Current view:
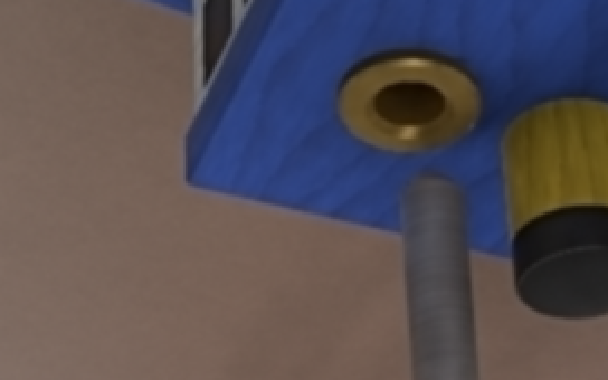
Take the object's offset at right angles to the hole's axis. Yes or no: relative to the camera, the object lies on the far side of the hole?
Yes
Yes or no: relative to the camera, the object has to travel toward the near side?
Yes
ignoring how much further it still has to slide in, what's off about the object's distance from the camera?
it's too far
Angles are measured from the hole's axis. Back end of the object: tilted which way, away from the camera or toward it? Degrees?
Away from the camera, 7.5°
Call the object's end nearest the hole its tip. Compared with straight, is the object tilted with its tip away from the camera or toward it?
It's tilted with its tip toward the camera.
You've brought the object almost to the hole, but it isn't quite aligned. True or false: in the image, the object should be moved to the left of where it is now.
True
